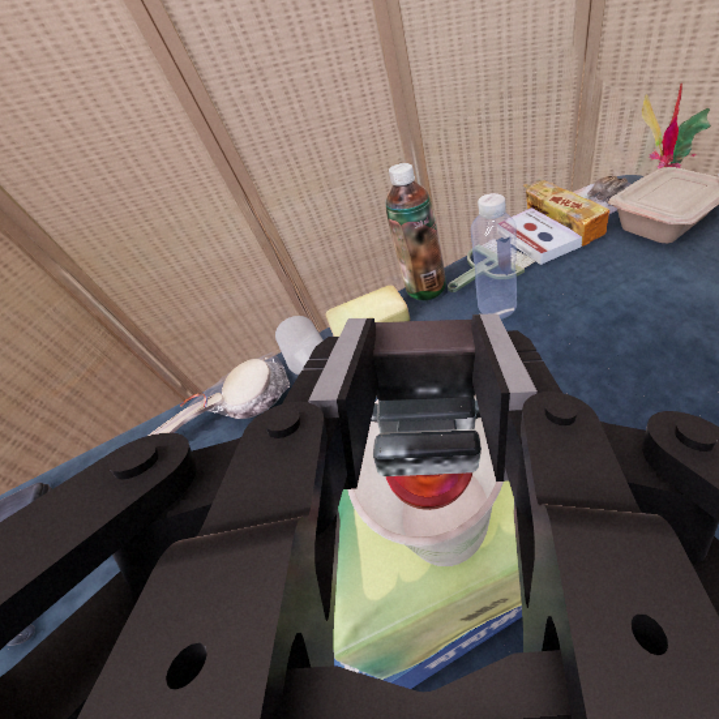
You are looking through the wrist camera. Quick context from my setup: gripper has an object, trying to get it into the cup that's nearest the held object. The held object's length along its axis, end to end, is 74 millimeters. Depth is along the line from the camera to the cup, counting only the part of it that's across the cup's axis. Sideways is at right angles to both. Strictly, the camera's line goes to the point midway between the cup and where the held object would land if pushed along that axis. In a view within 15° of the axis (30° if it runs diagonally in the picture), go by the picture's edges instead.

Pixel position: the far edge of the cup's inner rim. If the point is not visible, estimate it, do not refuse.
(403, 388)
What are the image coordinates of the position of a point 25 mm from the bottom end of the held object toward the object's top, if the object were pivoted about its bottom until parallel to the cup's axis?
(418, 431)
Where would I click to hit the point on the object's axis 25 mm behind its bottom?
(428, 431)
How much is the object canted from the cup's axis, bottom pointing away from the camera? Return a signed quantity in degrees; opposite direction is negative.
4
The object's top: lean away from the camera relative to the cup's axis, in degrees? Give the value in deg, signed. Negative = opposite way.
-4
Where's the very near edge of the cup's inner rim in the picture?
(454, 528)
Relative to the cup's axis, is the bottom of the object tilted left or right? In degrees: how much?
7 degrees left
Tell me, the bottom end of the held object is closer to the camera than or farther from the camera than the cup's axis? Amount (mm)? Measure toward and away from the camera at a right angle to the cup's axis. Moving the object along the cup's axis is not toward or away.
11.0 mm closer
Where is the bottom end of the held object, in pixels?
(429, 460)
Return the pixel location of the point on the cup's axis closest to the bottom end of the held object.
(421, 437)
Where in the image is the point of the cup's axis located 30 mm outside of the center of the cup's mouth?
(412, 412)
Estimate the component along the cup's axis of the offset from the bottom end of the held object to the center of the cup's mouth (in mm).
9.4
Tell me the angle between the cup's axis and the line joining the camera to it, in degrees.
27
